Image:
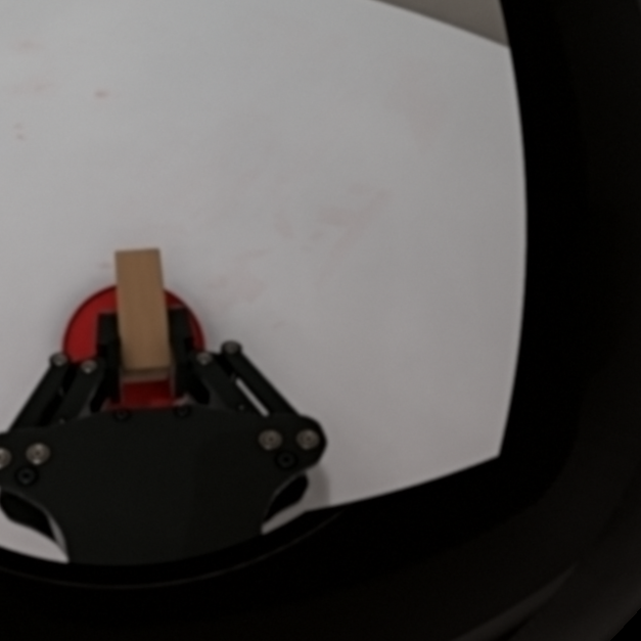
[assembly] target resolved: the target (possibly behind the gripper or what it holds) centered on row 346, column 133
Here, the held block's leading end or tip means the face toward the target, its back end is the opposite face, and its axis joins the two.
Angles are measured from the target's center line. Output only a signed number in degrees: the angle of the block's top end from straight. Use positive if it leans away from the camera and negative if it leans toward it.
-3
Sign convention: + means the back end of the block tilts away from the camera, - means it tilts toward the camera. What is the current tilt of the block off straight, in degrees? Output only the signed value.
-3
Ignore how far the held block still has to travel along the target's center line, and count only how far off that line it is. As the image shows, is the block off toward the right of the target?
Yes
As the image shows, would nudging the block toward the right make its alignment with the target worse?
Yes
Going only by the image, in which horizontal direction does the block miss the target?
Rightward
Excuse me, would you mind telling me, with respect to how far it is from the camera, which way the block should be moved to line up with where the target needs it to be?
Nearer the camera
